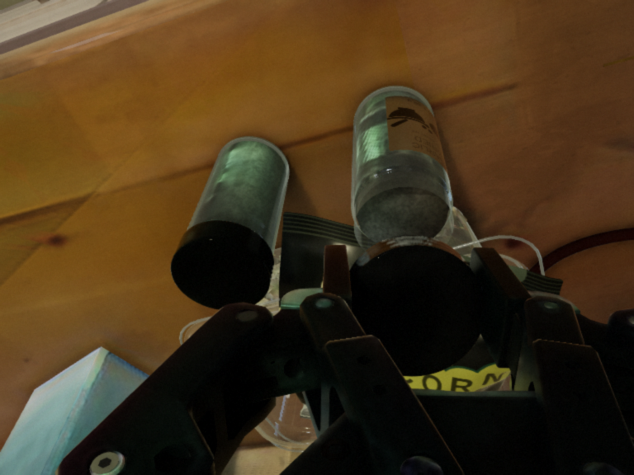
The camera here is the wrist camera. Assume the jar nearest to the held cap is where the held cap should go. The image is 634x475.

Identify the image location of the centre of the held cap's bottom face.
(408, 298)

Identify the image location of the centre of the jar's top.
(402, 215)

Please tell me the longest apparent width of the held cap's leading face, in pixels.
134 px

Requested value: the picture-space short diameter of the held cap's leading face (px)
123 px

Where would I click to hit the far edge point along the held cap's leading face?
(417, 357)

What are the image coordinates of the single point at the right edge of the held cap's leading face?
(476, 291)

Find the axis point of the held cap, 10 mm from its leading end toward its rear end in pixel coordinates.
(412, 310)

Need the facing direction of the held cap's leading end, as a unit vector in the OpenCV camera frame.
[0.05, -0.27, 0.96]

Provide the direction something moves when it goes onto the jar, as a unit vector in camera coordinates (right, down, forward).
[0.07, -0.64, 0.76]

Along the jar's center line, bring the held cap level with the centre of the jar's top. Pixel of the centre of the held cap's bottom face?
(400, 212)

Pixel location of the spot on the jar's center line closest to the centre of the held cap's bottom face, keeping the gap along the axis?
(410, 301)

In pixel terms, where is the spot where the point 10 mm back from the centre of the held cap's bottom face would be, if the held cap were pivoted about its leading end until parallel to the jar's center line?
(410, 321)

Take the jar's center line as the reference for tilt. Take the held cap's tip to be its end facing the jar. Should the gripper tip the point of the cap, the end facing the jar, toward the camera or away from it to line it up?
Toward the camera

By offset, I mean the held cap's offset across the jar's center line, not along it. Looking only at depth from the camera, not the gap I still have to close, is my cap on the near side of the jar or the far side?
It's on the near side.

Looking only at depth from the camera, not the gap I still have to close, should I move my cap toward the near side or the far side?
Toward the far side.

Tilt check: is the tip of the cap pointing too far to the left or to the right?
left

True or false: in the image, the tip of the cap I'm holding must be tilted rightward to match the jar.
True

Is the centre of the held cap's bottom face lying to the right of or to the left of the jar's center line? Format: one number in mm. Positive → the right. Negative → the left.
-0.5
